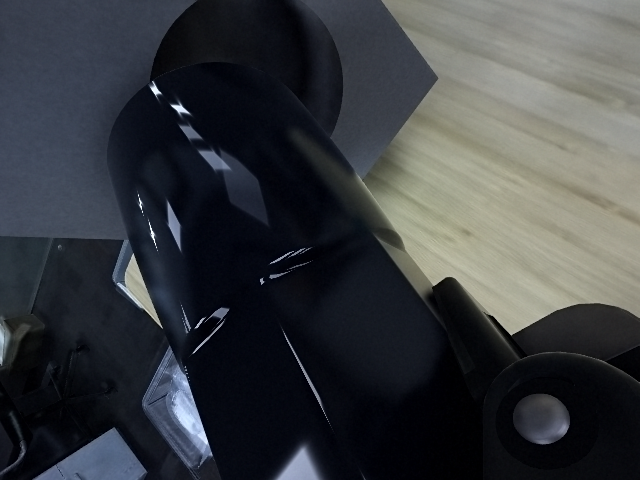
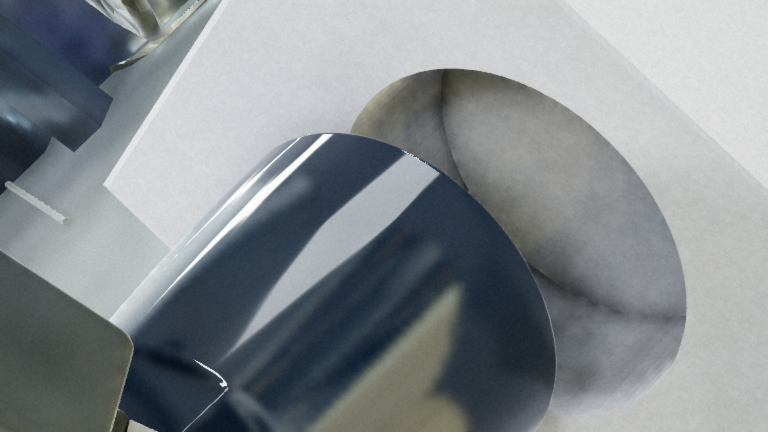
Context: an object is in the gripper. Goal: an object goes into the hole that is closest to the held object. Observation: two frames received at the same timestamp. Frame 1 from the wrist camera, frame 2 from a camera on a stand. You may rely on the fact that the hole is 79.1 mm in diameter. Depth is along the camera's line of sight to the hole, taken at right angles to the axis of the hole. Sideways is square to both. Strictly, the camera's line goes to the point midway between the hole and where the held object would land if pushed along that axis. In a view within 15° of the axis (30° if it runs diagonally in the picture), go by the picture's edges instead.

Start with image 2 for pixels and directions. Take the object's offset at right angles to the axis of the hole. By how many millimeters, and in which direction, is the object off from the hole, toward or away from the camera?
23 mm away from the camera
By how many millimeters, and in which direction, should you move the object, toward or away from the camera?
23 mm toward the camera
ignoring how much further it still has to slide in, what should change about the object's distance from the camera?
make it closer
